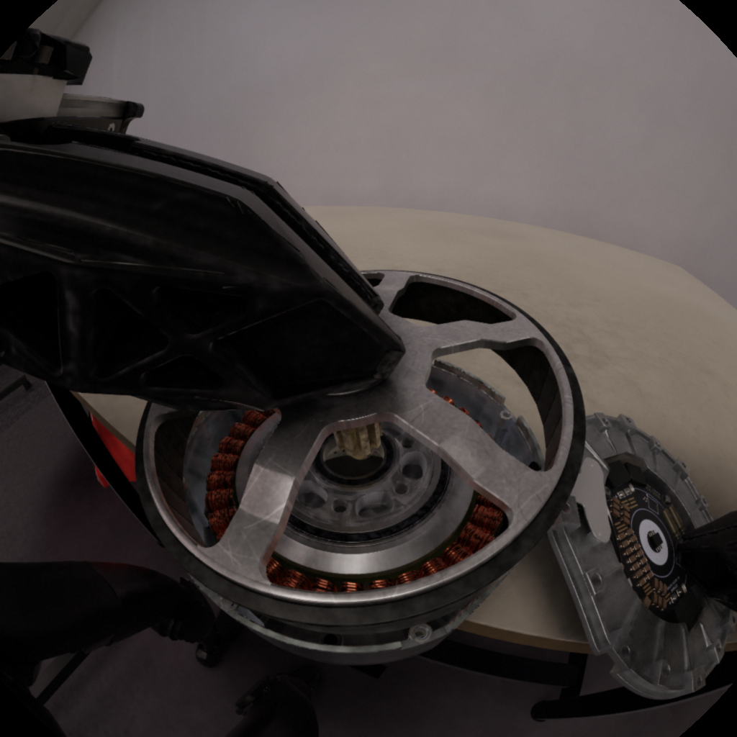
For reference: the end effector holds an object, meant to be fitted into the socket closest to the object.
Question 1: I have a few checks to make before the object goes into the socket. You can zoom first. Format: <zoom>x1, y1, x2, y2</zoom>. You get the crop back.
<zoom>280, 340, 460, 520</zoom>
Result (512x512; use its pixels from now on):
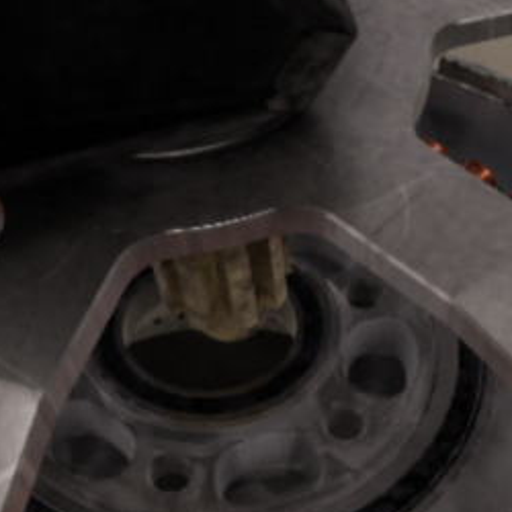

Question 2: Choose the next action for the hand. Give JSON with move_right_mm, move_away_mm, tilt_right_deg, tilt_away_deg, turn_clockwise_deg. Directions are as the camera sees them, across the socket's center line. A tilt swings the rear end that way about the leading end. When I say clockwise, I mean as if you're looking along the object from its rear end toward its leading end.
{"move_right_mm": -2.0, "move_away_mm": 1.5, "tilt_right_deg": 6, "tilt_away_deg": 7, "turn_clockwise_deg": 0}
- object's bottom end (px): [232, 311]
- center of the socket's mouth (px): [209, 321]
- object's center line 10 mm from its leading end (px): [216, 234]
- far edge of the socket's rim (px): [207, 261]
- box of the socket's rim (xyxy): [122, 261, 295, 389]
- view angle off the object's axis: 36 degrees
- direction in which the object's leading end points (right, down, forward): [0.10, 0.76, 0.65]
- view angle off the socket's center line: 42 degrees
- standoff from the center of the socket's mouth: 2.8 mm
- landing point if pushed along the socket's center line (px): [232, 333]
